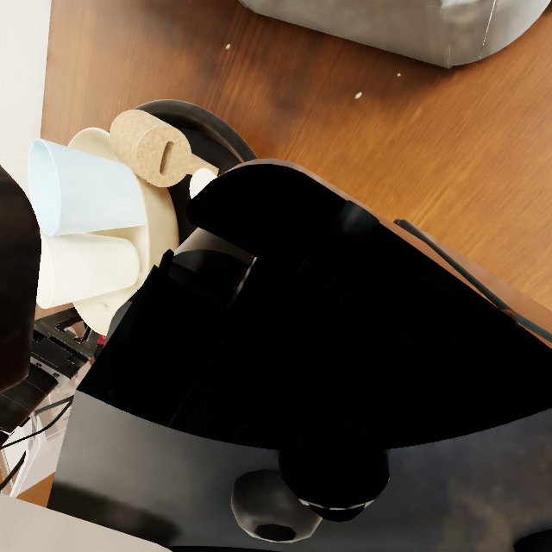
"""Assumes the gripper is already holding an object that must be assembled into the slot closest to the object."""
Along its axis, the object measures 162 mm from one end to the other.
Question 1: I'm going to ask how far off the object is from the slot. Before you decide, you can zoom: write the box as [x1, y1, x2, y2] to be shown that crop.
[110, 100, 210, 200]
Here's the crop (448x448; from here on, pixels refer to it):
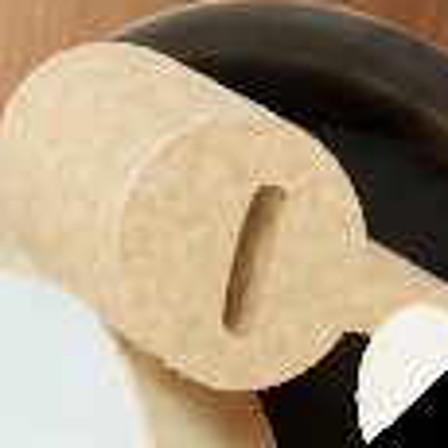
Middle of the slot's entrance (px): x=251, y=261
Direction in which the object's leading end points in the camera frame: [-0.64, -0.65, 0.40]
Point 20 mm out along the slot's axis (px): x=325, y=308
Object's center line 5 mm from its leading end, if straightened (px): x=395, y=365
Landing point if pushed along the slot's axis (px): x=200, y=240

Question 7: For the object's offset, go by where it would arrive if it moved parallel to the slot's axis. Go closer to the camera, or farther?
Farther.

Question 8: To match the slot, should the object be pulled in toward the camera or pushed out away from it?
Pushed out

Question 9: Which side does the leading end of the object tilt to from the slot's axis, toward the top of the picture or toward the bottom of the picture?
Up

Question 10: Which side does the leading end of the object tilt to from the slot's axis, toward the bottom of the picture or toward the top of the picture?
Up
